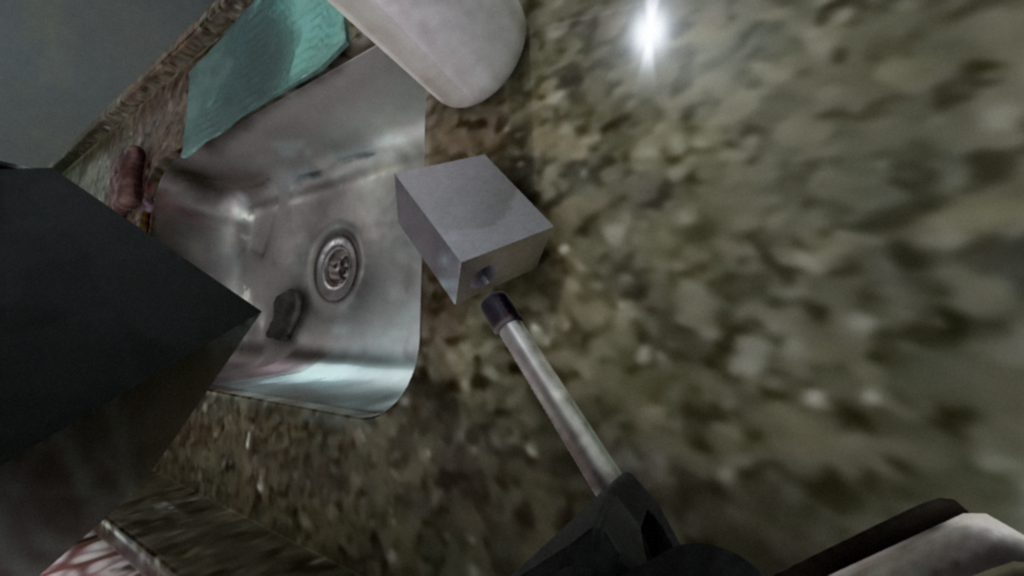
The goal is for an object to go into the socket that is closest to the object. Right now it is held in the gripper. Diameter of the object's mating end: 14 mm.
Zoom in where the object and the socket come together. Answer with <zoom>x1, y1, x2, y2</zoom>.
<zoom>410, 250, 600, 440</zoom>
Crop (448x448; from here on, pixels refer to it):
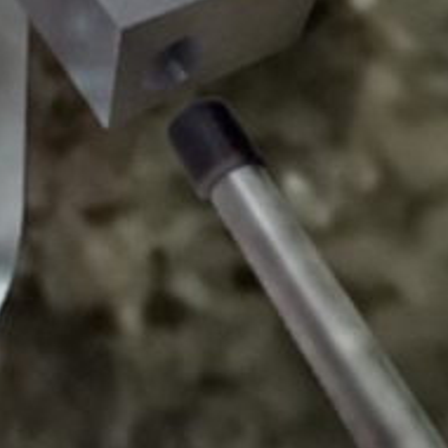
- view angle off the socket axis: 62.9°
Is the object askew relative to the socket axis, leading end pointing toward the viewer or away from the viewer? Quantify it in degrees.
10.5° away
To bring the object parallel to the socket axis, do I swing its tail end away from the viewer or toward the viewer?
away
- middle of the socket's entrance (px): x=175, y=63
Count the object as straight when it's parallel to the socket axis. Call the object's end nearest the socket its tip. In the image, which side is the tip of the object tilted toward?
Right
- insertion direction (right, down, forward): [-0.58, -0.72, 0.39]
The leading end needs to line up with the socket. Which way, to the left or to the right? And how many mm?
3.4 mm right
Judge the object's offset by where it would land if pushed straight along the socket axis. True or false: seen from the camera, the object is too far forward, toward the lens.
False
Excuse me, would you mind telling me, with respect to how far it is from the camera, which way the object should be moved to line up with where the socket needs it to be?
Nearer the camera
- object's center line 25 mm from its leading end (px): x=256, y=218
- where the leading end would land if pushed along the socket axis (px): x=172, y=86
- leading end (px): x=196, y=119
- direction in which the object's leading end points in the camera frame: [-0.46, -0.69, 0.55]
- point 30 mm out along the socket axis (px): x=266, y=181
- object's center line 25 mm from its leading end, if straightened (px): x=271, y=218
